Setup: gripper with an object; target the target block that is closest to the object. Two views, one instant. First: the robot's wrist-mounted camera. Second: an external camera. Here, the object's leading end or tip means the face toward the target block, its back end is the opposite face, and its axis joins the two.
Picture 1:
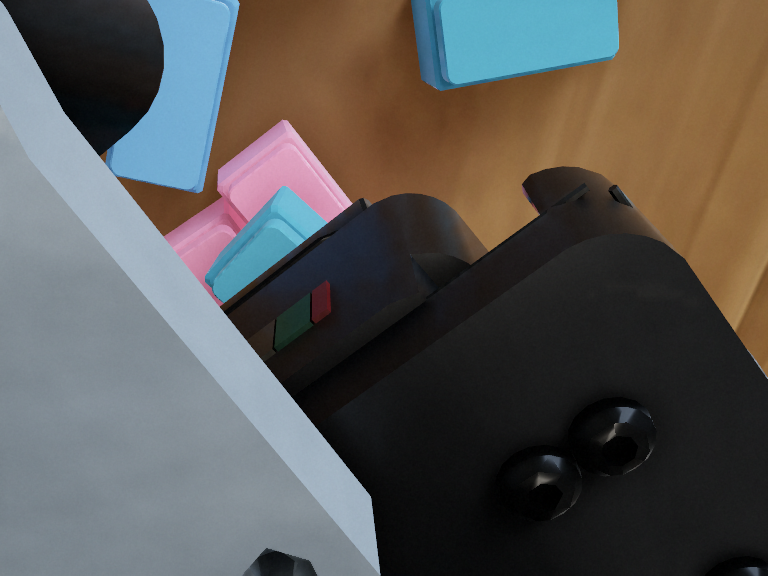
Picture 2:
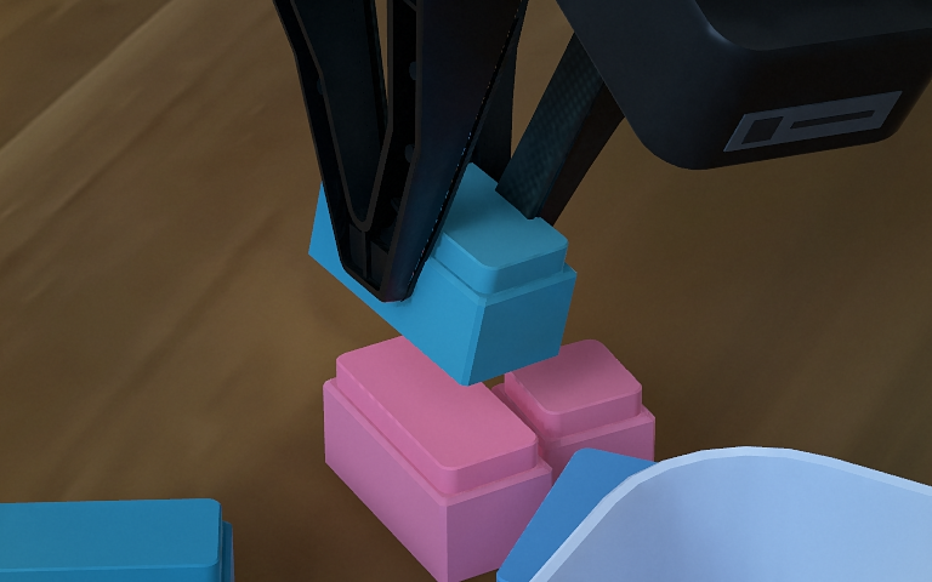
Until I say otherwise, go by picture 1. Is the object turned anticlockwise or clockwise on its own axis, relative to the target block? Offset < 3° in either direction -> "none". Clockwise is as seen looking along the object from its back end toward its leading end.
anticlockwise
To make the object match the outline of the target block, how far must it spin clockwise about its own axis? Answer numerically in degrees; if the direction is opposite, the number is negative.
10
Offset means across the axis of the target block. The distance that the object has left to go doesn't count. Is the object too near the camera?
No
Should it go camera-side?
Yes.
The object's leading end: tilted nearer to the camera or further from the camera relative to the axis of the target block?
further
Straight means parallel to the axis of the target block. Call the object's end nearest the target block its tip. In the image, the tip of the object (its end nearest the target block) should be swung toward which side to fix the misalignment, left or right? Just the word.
left
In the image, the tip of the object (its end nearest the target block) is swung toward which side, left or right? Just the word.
right
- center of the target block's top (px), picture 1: [312, 236]
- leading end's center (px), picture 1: [326, 286]
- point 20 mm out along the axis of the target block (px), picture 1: [322, 267]
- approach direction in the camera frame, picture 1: [-0.17, -0.34, 0.92]
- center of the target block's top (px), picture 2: [435, 397]
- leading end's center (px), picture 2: [432, 303]
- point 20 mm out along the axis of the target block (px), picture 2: [434, 289]
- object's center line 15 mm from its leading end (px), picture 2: [448, 224]
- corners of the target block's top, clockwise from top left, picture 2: [329, 356], [427, 326], [545, 440], [444, 472]
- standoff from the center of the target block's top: 13 mm
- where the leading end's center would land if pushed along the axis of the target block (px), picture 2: [432, 374]
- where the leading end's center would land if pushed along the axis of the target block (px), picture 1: [319, 265]
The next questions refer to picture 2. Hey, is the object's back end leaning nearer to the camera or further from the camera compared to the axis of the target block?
nearer
